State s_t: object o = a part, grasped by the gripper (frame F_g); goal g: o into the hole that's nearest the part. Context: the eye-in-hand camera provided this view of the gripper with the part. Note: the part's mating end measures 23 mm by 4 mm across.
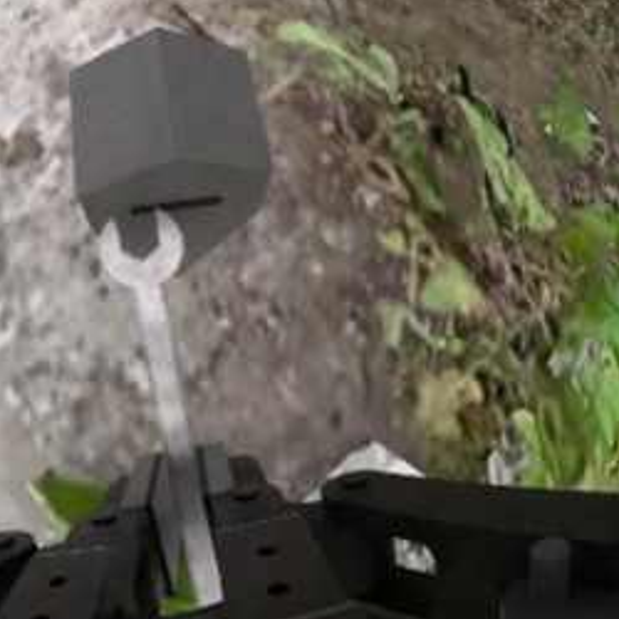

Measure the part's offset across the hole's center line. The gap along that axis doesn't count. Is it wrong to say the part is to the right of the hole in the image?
Yes
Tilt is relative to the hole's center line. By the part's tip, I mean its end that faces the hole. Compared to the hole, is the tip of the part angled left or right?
Left.
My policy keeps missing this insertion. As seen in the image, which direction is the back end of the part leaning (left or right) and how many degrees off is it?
Right, 3 degrees
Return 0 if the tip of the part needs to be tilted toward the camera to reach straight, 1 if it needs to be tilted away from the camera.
1
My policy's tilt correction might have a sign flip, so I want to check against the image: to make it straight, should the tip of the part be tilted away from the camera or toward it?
The tip should be tilted away from the camera.
